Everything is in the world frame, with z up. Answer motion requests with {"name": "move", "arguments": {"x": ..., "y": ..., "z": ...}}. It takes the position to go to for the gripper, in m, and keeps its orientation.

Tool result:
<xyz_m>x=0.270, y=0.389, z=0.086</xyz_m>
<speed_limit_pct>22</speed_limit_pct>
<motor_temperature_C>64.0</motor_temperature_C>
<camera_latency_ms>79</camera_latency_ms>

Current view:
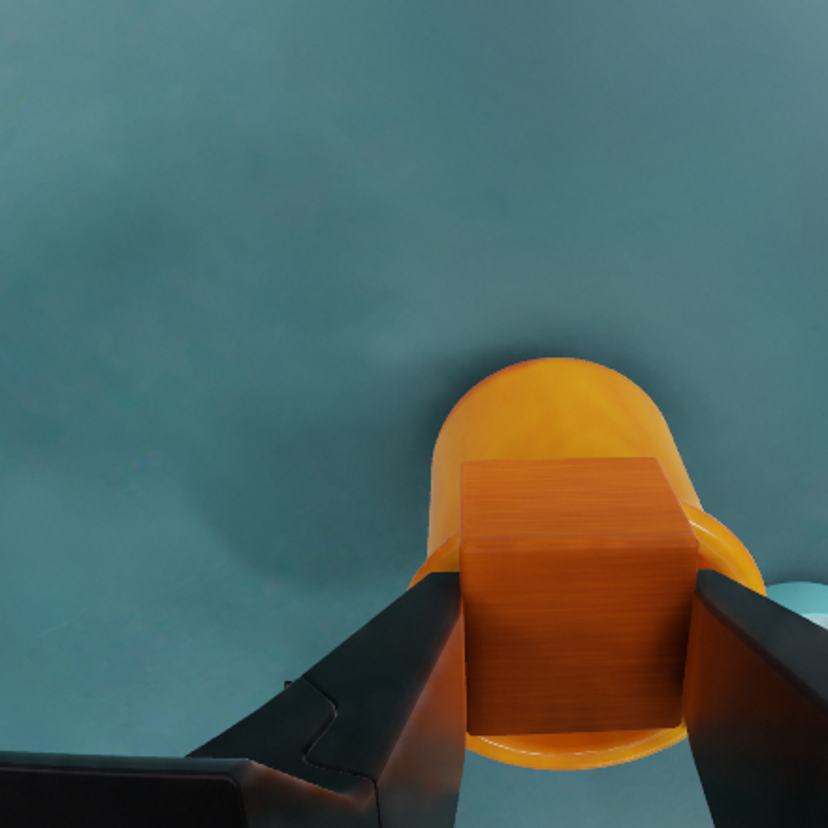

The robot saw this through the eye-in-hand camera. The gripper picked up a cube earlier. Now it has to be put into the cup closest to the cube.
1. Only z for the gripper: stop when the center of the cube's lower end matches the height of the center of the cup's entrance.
{"name": "move", "arguments": {"x": 0.270, "y": 0.389, "z": 0.080}}
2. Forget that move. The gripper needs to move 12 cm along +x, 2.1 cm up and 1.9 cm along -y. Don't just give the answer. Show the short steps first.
Now at x=0.270, y=0.389, z=0.086
Move by x=0.120, y=-0.019, z=0.021
x: 0.270 + 0.120 = 0.390
y: 0.389 - 0.019 = 0.370
z: 0.086 + 0.021 = 0.107
Answer: {"name": "move", "arguments": {"x": 0.390, "y": 0.370, "z": 0.107}}
